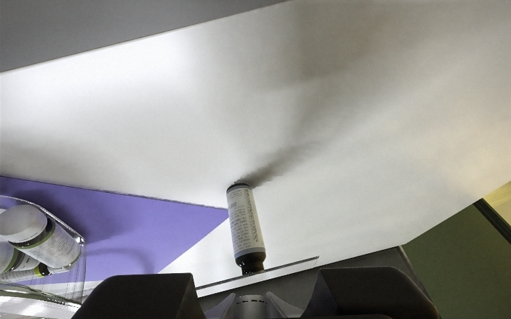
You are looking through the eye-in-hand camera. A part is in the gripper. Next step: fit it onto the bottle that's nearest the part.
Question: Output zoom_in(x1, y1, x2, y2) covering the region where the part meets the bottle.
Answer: zoom_in(200, 219, 300, 319)
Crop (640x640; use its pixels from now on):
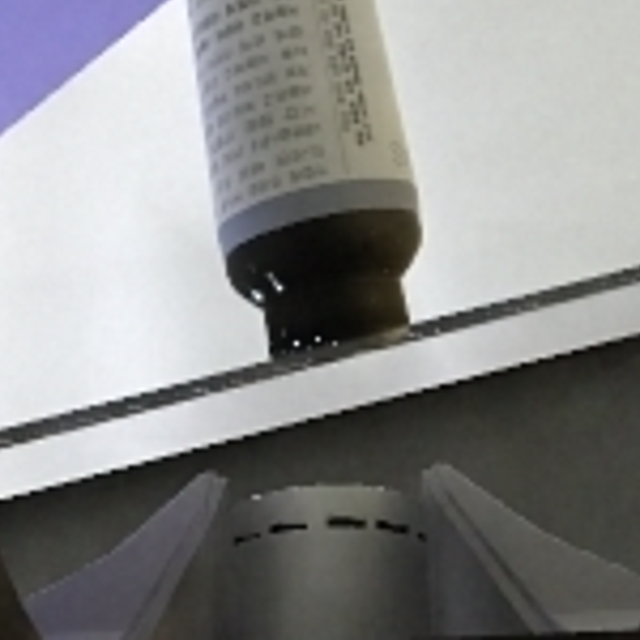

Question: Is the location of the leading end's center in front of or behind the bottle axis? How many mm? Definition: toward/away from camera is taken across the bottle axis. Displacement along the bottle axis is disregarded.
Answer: Unclear from this view: somewhere between 1 mm in front and 10 mm behind. I'd look again from closer, or from another side.

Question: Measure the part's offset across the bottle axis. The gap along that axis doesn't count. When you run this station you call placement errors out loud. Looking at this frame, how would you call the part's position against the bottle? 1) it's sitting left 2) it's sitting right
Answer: 1

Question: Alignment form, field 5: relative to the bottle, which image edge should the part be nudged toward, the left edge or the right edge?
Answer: Right edge

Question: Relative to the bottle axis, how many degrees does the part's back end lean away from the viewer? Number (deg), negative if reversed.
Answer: -10

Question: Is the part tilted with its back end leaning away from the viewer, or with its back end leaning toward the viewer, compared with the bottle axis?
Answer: Toward

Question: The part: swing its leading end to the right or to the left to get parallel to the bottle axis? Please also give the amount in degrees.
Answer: Left, 9°
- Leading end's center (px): (326, 514)
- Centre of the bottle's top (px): (341, 343)
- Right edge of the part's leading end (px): (426, 509)
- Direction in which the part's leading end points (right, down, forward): [-0.03, -0.67, 0.74]
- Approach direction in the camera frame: [-0.20, -0.77, 0.60]
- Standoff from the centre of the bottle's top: 15 mm
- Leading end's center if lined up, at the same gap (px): (369, 502)
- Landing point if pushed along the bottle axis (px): (300, 355)
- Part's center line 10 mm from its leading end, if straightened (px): (344, 631)
